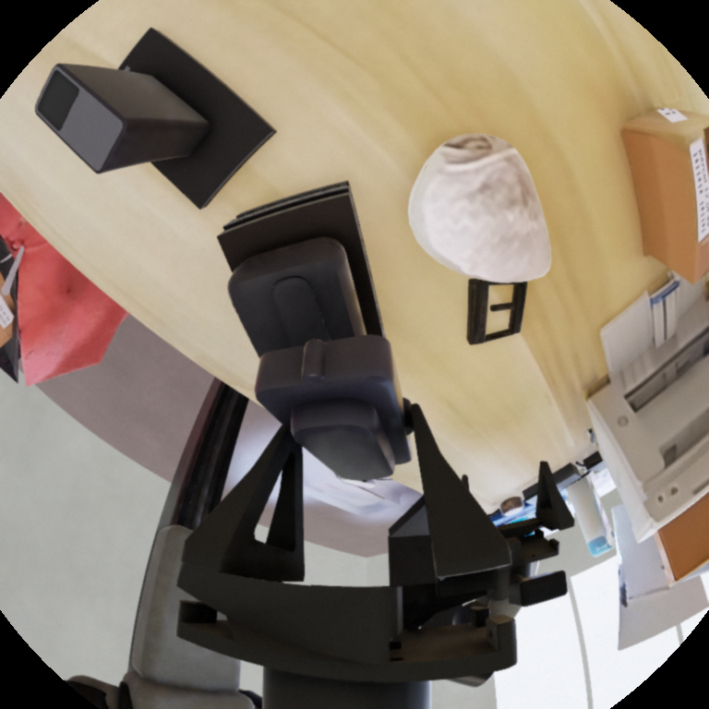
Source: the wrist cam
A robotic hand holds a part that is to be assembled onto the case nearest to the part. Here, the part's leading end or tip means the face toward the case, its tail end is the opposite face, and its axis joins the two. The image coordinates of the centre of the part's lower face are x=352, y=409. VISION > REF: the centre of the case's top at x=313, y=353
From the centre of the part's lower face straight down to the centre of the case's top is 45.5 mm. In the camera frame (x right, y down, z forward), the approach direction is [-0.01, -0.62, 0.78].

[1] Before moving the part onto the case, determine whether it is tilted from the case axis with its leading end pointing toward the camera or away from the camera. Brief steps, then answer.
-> Leading end at x=352, y=409
20 mm back along its center line: x=352, y=449
If it were straight, that would be at x=352, y=443
The difference has a component of 6.6 px away from the camera
At about 1.29 px/mm, that's 6.6 / 1.29 = 5.1 mm
Its tail end leans asin(5.1 / 20) = 15° that way, so its leading end points toward the camera
Answer: Toward
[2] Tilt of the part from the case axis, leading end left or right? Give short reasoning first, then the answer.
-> Leading end at x=352, y=409
20 mm back along its center line: x=352, y=449
If it were straight, that would be at x=352, y=443
The difference has a component of 1.5 px right
At about 2.3 px/mm, that's 1.5 / 2.3 = 0.7 mm
Its tail end leans asin(0.7 / 20) = 2° that way, so its leading end points left
Answer: Left
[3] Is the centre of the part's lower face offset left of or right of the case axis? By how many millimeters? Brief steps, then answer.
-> Leading end at x=352, y=409, case at x=313, y=353
Gap along the axis ≈ 45.5 mm
Pushed straight on, it lands at x=351, y=350
Its miss has a component of 37.8 px right
Scale that way ≈ 1.7 px/mm
Offset = 37.8 / 1.7 = 22.2 mm
Answer: Right, 22.2 mm
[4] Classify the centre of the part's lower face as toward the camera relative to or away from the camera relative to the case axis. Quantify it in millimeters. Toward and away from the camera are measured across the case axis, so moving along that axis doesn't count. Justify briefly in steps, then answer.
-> Leading end at x=352, y=409, case at x=313, y=353
Gap along the axis ≈ 45.5 mm
Pushed straight on, it lands at x=351, y=350
Its miss has a component of 5.8 px toward the camera
Scale that way ≈ 1.34 px/mm
Offset = 5.8 / 1.34 = 4.3 mm
Answer: Toward, 4.3 mm
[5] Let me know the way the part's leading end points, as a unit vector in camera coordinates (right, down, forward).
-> [-0.02, -0.80, 0.60]
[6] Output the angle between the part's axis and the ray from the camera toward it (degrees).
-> 64 degrees
